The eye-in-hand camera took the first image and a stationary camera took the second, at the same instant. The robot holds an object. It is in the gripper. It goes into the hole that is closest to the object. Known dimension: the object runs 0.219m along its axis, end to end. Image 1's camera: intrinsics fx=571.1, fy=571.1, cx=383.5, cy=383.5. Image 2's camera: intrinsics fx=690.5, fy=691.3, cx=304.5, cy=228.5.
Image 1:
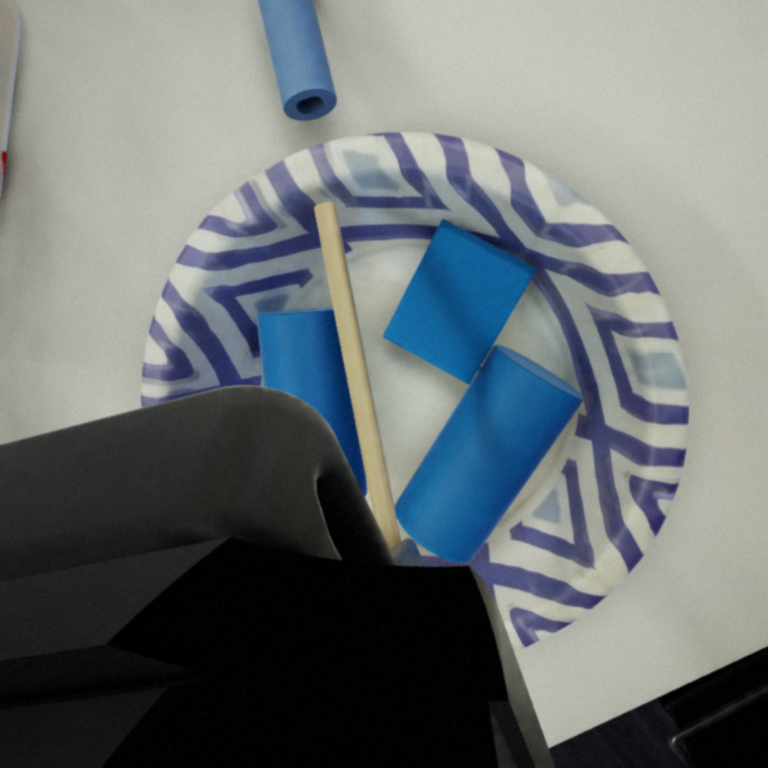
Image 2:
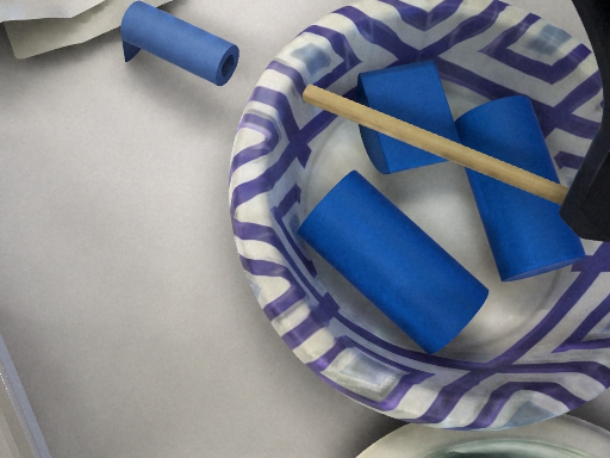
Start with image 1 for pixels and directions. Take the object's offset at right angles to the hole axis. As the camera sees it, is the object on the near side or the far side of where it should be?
the near side
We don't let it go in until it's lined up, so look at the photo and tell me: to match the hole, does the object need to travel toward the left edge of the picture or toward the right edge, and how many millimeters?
Toward the right edge, 2.5 mm
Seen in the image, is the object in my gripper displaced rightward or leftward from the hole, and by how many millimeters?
Leftward, 2.5 mm
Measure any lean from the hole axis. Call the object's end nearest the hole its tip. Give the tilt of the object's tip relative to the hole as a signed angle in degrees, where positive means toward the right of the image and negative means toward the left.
+2°
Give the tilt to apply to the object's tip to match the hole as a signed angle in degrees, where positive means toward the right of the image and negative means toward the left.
-2°
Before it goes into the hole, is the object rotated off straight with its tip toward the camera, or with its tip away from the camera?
It's rotated with its tip away from the camera.
